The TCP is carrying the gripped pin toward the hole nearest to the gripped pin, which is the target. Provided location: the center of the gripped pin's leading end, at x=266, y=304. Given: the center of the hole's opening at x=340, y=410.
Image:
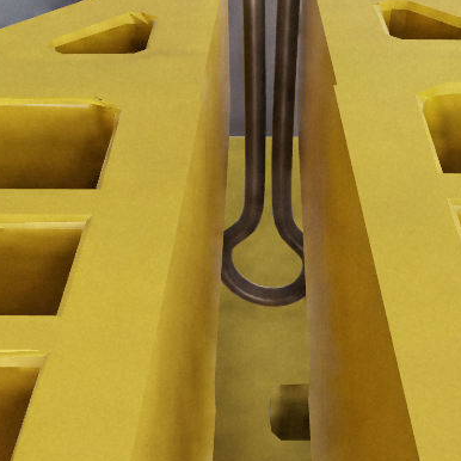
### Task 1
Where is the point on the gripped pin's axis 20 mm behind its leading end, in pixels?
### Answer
x=268, y=76
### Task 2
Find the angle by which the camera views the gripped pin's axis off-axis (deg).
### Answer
51°
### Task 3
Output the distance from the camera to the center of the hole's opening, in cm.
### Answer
12.3 cm
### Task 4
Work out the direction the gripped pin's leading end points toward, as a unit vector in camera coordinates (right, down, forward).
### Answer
[0.01, 0.76, 0.65]
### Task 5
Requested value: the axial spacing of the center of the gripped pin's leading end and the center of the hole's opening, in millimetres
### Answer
16 mm
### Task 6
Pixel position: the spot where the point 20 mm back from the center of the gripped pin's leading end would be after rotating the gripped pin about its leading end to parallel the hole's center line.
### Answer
x=268, y=138
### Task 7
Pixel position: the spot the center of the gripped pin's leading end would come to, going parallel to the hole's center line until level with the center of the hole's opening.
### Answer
x=265, y=401
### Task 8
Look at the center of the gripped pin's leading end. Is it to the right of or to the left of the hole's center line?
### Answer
Left
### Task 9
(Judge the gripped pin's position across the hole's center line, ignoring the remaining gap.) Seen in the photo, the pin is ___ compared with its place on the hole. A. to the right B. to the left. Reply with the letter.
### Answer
B
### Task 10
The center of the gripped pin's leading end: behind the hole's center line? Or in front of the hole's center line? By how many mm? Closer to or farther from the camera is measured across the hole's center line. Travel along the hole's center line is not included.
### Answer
0 mm
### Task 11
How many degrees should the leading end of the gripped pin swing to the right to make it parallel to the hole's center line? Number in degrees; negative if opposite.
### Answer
-1
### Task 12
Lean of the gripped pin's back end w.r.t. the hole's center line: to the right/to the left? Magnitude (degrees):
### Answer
Left, 1°
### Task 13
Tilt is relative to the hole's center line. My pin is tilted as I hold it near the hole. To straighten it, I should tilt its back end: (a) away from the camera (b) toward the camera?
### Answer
b
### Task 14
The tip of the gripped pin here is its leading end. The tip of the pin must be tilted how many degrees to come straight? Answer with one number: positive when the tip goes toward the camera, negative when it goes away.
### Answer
-18°
